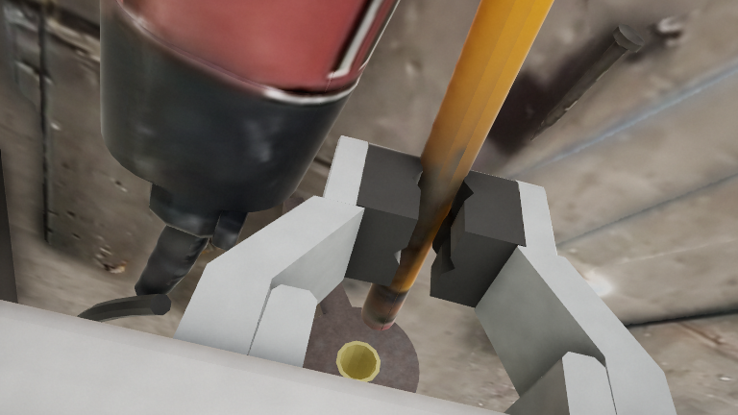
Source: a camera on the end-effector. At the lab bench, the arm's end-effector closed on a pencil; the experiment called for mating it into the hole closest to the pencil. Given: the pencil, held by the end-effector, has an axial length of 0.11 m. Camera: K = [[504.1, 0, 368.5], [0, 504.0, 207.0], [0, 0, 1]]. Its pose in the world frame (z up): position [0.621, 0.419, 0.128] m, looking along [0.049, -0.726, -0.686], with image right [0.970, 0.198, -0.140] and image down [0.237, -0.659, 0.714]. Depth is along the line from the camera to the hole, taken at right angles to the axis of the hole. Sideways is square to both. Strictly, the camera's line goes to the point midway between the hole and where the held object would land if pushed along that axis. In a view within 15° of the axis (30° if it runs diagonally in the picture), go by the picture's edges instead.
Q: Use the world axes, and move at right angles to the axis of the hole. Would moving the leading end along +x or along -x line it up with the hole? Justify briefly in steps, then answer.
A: Move right ≈ 0.0 mm, along [0.98, 0.00, 0.21]
Move to the far side ≈ 4.4 mm, along [0.21, 0.00, -0.98]
x: 0.0 × 0.98 + 4.4 × 0.21 = 0.9 mm
Answer: +x
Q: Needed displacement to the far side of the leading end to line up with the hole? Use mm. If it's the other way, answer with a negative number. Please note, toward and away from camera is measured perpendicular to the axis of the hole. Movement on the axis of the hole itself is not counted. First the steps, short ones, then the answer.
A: Leading end at (376, 319), hole at (358, 361)
Gap along the axis ≈ 32.1 mm
Pushed straight in, it lands at (353, 374)
Its miss has a component of 14.0 px to the near side
Scale that way ≈ 3.22 px/mm
Offset = 14.0 / 3.22 = 4.3 mm
Answer: 4.3
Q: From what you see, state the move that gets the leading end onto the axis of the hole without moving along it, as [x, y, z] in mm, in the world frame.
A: [0.9, 0.0, -4.3]
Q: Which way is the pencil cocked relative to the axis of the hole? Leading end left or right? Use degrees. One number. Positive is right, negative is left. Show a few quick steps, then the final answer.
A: Leading end at (376, 319)
50 mm back along its center line: (440, 173)
If it were straight, that would be at (437, 172)
The difference has a component of 3.0 px right
At about 5.92 px/mm, that's 3.0 / 5.92 = 0.5 mm
Its rear end leans asin(0.5 / 50) = 1° that way, so its leading end points left
Answer: -1
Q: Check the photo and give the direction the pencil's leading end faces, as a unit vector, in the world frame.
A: [-0.01, -1.00, 0.00]
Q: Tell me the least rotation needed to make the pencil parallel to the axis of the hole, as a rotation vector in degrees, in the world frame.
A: [0, 0, 1]
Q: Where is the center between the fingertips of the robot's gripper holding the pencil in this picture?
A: (429, 183)
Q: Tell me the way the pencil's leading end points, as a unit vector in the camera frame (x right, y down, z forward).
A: [-0.21, 0.65, 0.73]
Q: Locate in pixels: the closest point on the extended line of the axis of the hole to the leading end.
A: (382, 304)
